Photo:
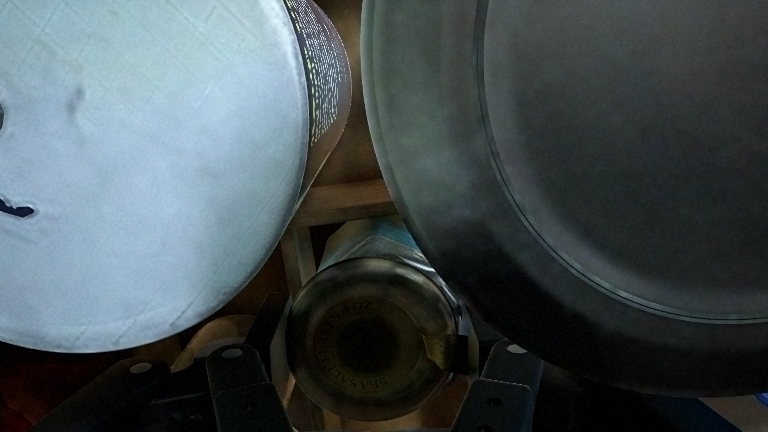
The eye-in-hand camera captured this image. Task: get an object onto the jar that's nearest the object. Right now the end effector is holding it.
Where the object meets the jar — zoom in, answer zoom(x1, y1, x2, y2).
zoom(230, 92, 570, 432)
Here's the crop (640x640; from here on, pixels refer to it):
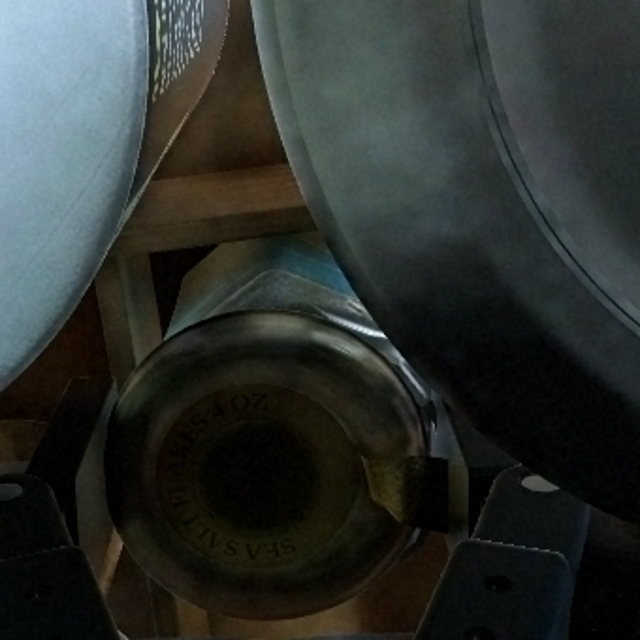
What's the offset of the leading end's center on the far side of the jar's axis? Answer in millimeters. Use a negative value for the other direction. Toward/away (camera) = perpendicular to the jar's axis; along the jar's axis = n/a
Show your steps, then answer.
Leading end at (266, 460), jar at (312, 471)
Gap along the axis ≈ 3.0 mm
Pushed straight on, it lands at (266, 452)
Its miss has a component of 19.2 px closer to the camera
Scale that way ≈ 5.83 px/mm
Offset = 19.2 / 5.83 = 3.3 mm
Final answer: -3.3
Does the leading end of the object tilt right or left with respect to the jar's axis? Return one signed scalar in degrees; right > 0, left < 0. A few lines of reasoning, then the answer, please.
Leading end at (266, 460)
10 mm back along its center line: (265, 491)
If it were straight, that would be at (264, 491)
The difference has a component of 0.5 px right
At about 6.84 px/mm, that's 0.5 / 6.84 = 0.1 mm
Its tail end leans asin(0.1 / 10) = 1° that way, so its leading end points left
Final answer: -1
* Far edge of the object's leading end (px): (267, 603)
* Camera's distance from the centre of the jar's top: 18.2 cm
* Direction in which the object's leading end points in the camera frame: [-0.01, -0.25, 0.97]
